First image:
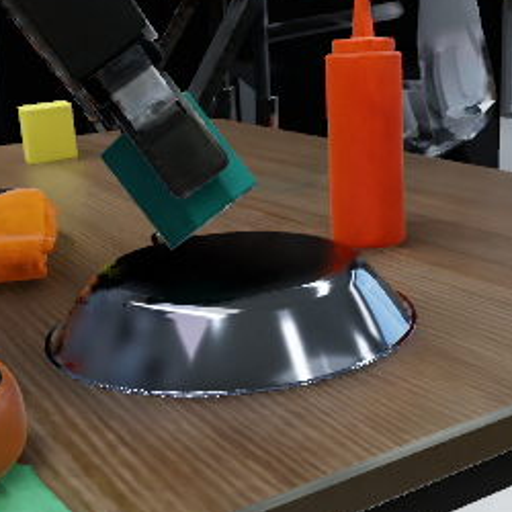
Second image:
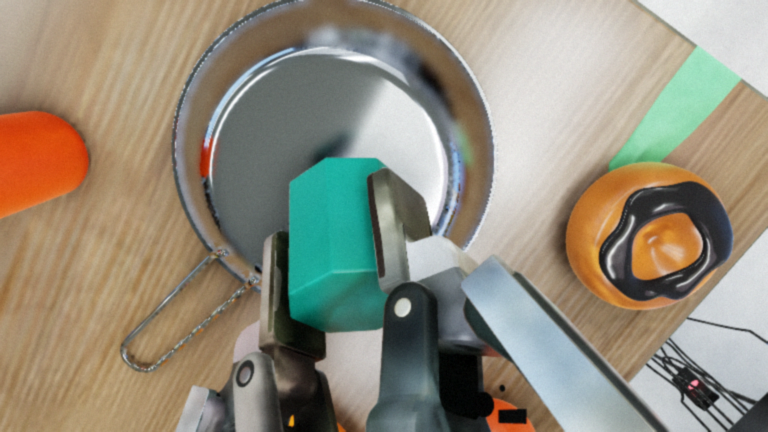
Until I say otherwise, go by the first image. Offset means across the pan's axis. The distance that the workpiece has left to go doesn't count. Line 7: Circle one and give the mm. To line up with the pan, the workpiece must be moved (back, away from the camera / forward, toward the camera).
Back, away from the camera, 5.5 mm

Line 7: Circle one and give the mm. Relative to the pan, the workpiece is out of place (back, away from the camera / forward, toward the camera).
Forward, toward the camera, 5.5 mm

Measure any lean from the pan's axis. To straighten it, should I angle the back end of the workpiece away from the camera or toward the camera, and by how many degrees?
Toward the camera, 14 degrees

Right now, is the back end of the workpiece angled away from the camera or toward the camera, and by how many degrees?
Away from the camera, 14 degrees

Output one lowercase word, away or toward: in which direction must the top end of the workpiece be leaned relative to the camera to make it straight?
toward

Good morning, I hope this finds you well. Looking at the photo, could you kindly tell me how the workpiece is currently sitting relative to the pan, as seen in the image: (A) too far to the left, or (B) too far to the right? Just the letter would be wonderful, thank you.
A

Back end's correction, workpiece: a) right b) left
a

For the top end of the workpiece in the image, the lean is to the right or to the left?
left

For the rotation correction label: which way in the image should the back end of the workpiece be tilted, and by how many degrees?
Right, 33°
